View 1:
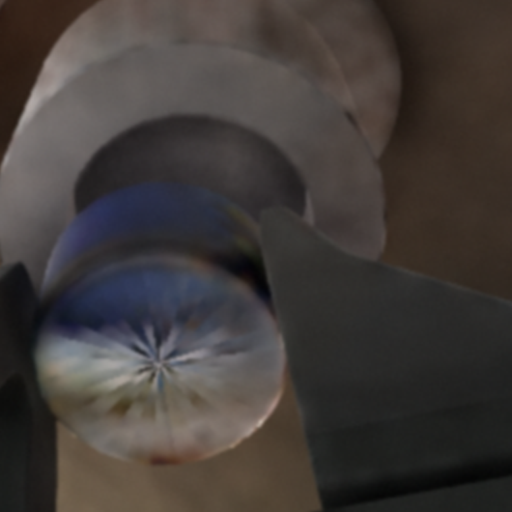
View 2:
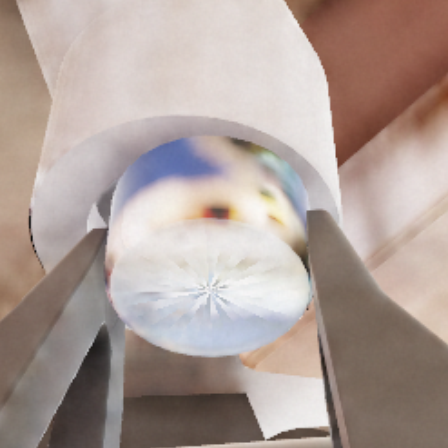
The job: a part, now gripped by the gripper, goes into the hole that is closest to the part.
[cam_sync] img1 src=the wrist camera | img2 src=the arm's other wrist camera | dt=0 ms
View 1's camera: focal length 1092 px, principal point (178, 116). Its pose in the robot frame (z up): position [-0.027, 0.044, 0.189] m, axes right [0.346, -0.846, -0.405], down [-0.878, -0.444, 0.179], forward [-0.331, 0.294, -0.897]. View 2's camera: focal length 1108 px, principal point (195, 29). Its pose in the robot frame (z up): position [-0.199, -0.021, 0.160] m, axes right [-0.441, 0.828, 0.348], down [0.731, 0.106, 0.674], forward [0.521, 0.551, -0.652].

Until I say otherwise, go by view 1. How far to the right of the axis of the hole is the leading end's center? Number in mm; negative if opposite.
-3
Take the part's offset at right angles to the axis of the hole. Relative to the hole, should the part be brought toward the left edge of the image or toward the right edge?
It should be brought toward the right edge.
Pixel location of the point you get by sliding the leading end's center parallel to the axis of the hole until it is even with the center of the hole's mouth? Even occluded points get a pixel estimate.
(164, 282)
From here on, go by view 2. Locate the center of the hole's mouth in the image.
(185, 235)
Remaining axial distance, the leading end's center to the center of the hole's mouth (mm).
2 mm
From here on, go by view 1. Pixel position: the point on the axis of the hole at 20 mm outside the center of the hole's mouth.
(188, 312)
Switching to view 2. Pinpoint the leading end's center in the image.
(210, 211)
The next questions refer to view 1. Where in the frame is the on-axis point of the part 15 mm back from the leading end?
(159, 357)
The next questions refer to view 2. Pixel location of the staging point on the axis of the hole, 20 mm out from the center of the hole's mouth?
(180, 336)
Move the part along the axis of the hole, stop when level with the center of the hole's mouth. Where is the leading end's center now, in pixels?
(210, 202)
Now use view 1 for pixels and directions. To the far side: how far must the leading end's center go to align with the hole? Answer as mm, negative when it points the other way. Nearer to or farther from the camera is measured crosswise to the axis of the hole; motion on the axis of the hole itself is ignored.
-8
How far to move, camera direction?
8 mm toward the camera.
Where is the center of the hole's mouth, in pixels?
(189, 229)
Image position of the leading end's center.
(164, 290)
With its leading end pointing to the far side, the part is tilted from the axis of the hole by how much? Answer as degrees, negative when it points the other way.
0
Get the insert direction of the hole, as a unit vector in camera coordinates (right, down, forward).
[0.02, -0.35, 0.94]
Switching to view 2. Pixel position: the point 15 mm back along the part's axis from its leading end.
(209, 286)
